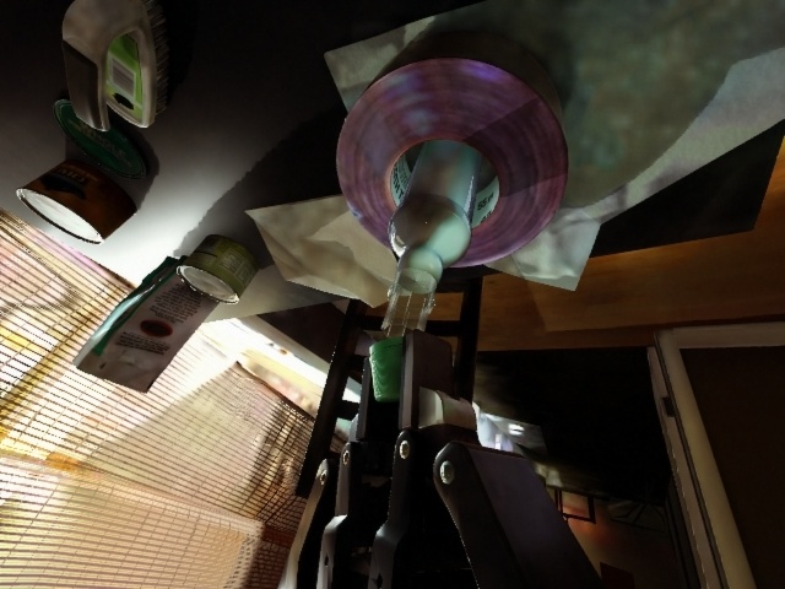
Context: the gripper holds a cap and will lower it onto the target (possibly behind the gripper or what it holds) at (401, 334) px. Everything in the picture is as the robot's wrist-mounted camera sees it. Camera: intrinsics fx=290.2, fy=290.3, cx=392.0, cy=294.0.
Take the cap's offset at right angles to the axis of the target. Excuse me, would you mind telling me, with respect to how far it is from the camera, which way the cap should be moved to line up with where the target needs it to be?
Farther from the camera
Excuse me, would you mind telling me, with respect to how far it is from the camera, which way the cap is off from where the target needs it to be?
Too near the camera
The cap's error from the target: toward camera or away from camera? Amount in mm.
Toward camera, 3.8 mm.
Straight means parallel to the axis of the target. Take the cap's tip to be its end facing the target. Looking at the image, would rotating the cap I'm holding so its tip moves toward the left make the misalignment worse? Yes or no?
Yes
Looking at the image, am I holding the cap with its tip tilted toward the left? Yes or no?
Yes
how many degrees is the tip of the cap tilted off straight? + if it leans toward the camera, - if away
+6°
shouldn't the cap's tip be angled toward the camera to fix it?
no
